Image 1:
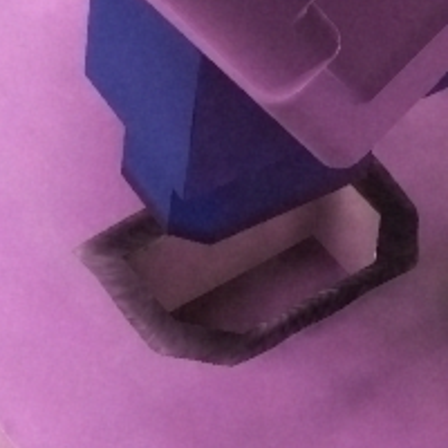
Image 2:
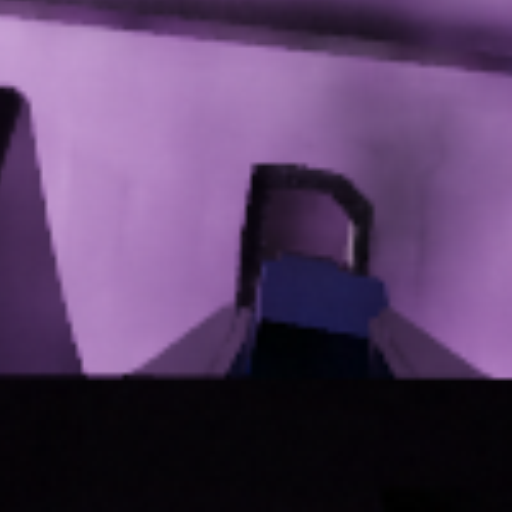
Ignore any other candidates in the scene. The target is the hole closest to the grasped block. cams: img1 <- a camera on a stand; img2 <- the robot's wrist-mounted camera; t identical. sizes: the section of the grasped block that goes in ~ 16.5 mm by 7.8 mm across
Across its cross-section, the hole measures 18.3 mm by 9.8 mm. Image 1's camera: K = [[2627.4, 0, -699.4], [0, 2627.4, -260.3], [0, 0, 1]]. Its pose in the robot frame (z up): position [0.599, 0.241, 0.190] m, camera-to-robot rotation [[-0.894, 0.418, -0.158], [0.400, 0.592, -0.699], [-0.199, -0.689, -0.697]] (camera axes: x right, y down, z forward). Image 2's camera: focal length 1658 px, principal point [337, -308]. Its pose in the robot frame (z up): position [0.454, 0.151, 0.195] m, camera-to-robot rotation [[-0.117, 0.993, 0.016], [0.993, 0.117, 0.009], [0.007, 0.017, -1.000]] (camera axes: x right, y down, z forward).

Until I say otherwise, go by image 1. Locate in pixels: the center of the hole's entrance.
[265, 249]
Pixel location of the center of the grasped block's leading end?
[254, 169]
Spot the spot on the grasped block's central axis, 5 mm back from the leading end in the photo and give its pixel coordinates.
[261, 127]
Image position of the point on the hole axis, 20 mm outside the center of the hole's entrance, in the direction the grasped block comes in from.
[281, 88]
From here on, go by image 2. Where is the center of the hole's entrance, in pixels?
[305, 273]
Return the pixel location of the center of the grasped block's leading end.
[304, 336]
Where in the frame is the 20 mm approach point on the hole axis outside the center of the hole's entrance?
[302, 349]
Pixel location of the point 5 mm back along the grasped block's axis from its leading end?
[304, 355]
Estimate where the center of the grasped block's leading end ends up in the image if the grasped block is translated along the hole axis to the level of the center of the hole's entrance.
[306, 291]
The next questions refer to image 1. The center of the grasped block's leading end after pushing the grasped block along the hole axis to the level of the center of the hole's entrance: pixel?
[245, 264]
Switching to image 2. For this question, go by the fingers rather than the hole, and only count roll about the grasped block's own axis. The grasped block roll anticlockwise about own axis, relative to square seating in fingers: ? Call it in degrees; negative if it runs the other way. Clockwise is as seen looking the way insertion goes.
-9
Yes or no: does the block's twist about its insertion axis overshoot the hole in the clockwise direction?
Yes
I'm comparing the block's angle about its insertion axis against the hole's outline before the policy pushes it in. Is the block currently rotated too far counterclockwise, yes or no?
No.
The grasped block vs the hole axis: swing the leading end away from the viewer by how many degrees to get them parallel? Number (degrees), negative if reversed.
-2
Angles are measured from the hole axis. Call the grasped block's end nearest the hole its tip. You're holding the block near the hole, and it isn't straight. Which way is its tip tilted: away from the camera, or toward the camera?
away
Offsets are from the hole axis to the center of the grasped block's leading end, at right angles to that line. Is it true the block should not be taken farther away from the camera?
Yes
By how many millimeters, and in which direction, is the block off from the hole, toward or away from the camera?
2.0 mm away from the camera
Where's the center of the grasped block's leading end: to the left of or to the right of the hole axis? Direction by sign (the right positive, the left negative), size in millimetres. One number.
0.1
